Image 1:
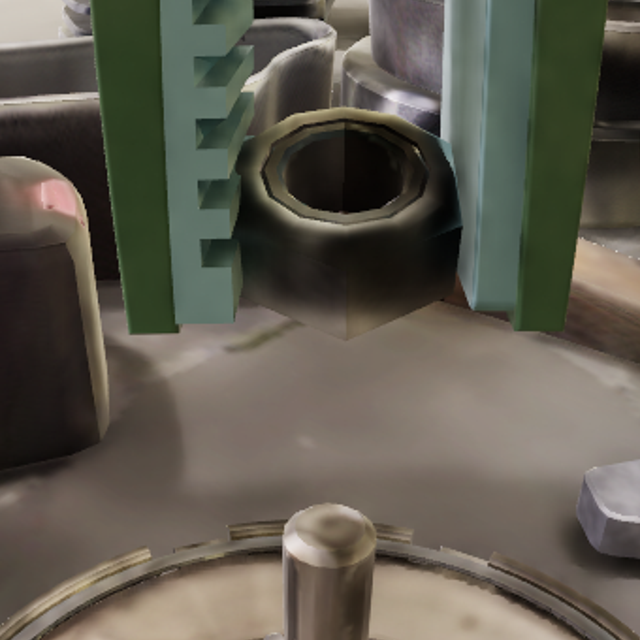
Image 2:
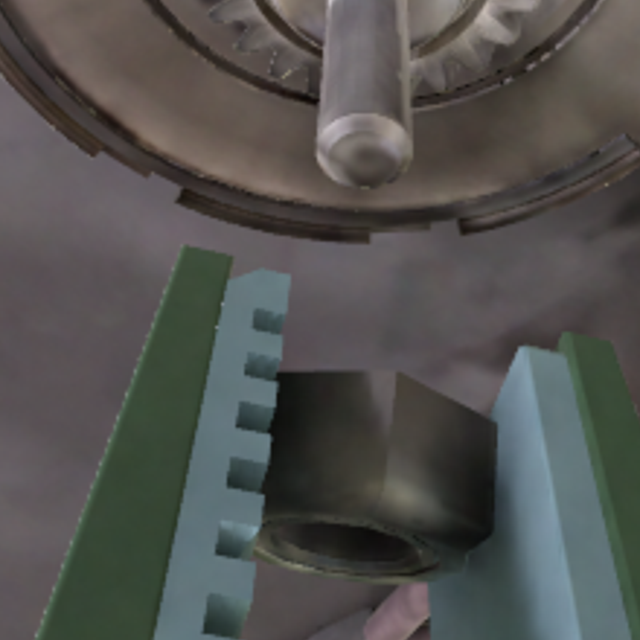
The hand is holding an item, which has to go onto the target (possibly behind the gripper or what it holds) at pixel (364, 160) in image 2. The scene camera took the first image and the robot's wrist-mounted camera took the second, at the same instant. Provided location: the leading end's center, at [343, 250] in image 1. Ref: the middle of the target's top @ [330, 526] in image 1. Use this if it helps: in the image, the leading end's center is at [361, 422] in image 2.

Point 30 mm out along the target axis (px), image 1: [341, 242]
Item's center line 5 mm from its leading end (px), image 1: [344, 202]
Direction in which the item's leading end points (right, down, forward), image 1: [-0.04, 0.61, 0.79]
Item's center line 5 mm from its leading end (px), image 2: [352, 495]
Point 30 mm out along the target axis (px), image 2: [357, 433]
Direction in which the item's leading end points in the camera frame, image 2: [0.12, -0.76, 0.64]
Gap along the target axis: 29 mm
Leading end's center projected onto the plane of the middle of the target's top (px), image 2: [366, 158]
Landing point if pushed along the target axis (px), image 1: [332, 525]

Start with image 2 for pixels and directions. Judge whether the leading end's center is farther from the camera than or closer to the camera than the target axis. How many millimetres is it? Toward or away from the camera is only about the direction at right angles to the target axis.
0 mm

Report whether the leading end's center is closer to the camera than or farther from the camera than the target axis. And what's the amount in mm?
0 mm

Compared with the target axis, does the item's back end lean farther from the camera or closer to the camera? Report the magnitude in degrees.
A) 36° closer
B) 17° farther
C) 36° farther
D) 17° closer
B

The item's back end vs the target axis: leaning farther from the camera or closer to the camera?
Farther

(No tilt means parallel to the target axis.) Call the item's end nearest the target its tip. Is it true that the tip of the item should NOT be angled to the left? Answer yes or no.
no

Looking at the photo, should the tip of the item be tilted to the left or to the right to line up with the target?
To the left.

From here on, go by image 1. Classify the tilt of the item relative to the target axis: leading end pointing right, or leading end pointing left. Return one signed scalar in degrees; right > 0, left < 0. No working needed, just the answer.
1
